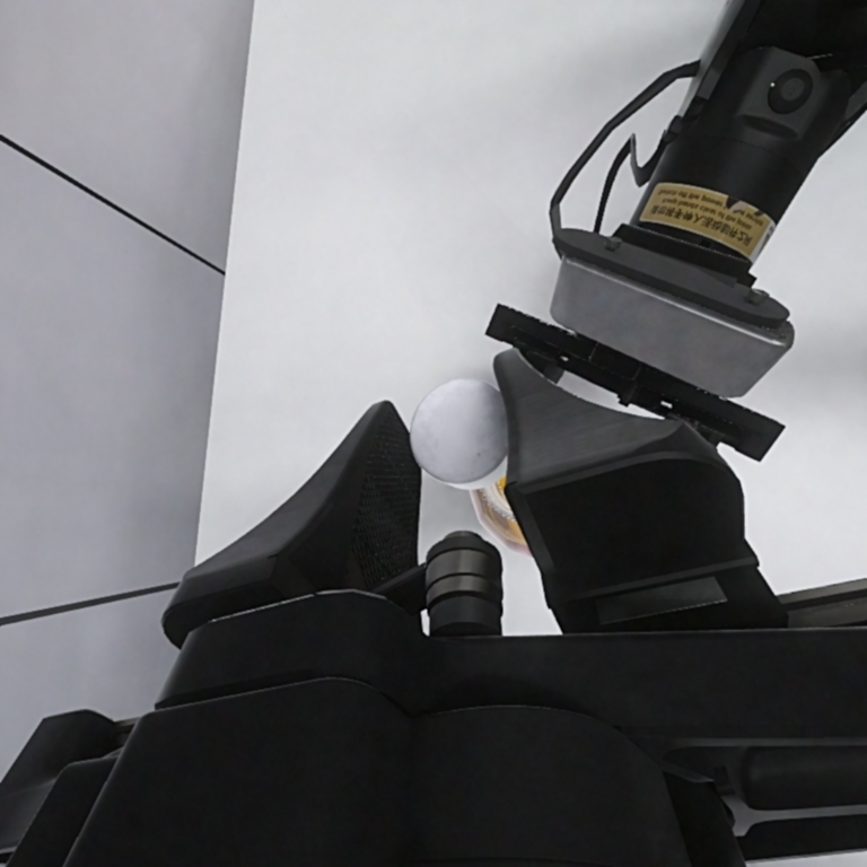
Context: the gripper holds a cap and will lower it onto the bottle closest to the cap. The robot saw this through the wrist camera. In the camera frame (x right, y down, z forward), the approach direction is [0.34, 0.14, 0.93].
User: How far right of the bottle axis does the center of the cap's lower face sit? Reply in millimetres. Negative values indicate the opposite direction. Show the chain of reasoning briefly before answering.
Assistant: Leading end at (471, 438), bottle at (519, 475)
Gap along the axis ≈ 6.7 mm
Pushed straight on, it lands at (477, 441)
Its miss has a component of 41.4 px left
Scale that way ≈ 3.24 px/mm
Offset = 41.4 / 3.24 = 12.8 mm
=> -12.8
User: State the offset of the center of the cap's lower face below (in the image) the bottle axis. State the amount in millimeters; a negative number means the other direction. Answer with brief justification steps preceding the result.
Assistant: Leading end at (471, 438), bottle at (519, 475)
Gap along the axis ≈ 6.7 mm
Pushed straight on, it lands at (477, 441)
Its miss has a component of 35.0 px up in the image
Scale that way ≈ 3.27 px/mm
Offset = 35.0 / 3.27 = 10.7 mm
=> -10.7
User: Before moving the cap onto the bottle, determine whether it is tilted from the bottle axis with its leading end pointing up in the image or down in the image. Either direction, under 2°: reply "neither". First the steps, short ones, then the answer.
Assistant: Leading end at (471, 438)
10 mm back along its center line: (461, 430)
If it were straight, that would be at (462, 434)
The difference has a component of 3.6 px up in the image
At about 3.57 px/mm, that's 3.6 / 3.57 = 1.0 mm
Its back end leans asin(1.0 / 10) = 6° that way, so its leading end points down in the image
=> down
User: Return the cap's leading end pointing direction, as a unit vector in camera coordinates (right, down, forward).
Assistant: [0.37, 0.24, 0.90]
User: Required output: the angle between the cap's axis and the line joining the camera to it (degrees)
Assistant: 22°
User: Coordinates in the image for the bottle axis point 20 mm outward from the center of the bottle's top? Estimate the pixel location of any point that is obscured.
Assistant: (507, 471)
